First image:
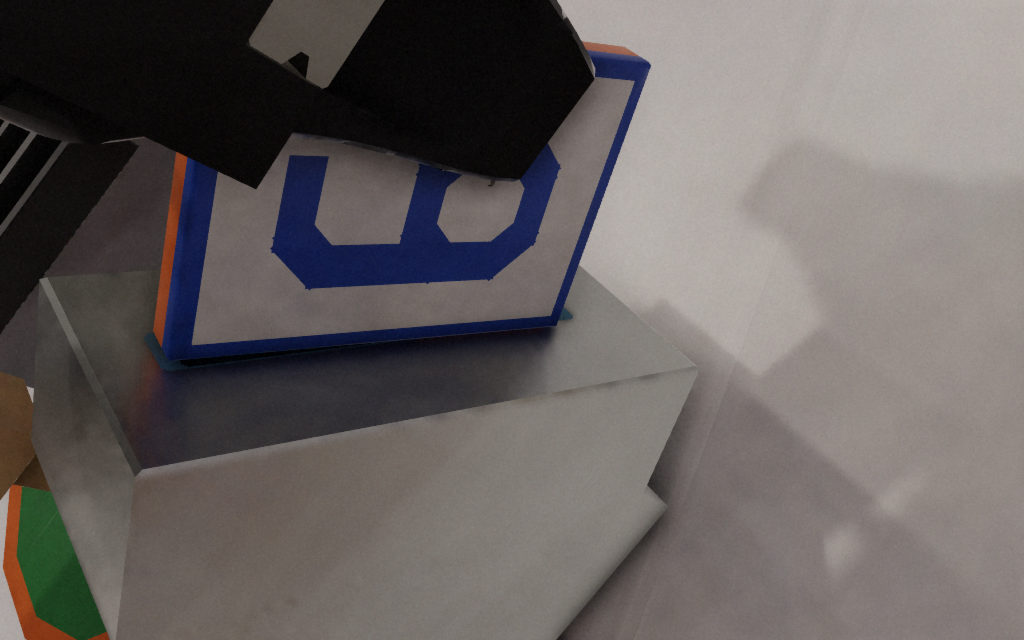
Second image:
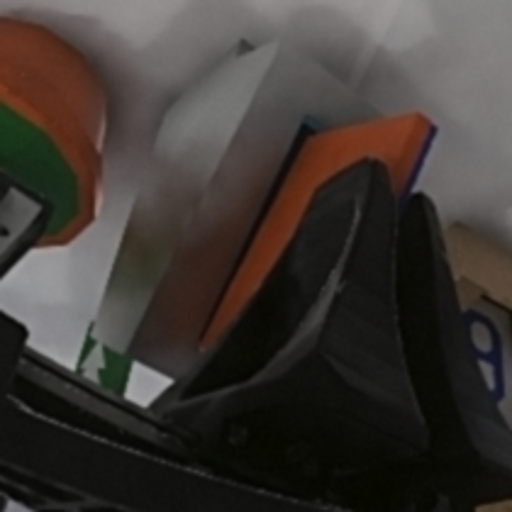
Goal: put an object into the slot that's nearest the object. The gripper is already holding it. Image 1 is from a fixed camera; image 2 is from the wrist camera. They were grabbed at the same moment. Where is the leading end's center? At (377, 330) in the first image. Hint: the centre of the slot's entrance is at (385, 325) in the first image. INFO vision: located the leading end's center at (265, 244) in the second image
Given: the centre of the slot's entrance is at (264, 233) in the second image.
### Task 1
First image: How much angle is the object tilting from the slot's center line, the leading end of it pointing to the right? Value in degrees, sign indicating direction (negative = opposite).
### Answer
0

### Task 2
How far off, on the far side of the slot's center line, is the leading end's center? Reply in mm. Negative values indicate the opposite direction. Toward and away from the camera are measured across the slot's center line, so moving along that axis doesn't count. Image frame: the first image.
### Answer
-2.7

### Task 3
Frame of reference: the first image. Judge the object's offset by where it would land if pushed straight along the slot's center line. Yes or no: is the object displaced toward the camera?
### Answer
Yes

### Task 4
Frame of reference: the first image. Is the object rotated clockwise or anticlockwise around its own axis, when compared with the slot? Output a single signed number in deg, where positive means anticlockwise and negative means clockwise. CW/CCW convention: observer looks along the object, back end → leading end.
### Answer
-2

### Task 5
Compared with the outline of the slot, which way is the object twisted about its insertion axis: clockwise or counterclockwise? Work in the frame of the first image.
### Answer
It's twisted clockwise.

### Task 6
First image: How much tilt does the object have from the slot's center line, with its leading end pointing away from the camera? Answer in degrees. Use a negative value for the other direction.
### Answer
-1
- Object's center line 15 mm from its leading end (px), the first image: (398, 250)
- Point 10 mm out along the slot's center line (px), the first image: (399, 273)
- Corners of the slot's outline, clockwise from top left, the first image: (163, 333), (535, 294), (562, 318), (183, 367)
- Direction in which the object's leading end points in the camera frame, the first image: [-0.28, 0.83, 0.48]
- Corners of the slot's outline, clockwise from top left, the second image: (302, 121), (324, 136), (223, 353), (197, 340)
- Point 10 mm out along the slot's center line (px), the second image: (282, 234)
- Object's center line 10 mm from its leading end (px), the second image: (283, 244)
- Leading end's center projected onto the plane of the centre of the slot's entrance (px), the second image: (264, 244)
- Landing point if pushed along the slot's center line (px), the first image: (377, 332)

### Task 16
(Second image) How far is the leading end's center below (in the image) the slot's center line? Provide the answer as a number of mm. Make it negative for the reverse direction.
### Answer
+2.9

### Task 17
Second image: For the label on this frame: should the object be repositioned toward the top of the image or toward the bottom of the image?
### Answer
Top
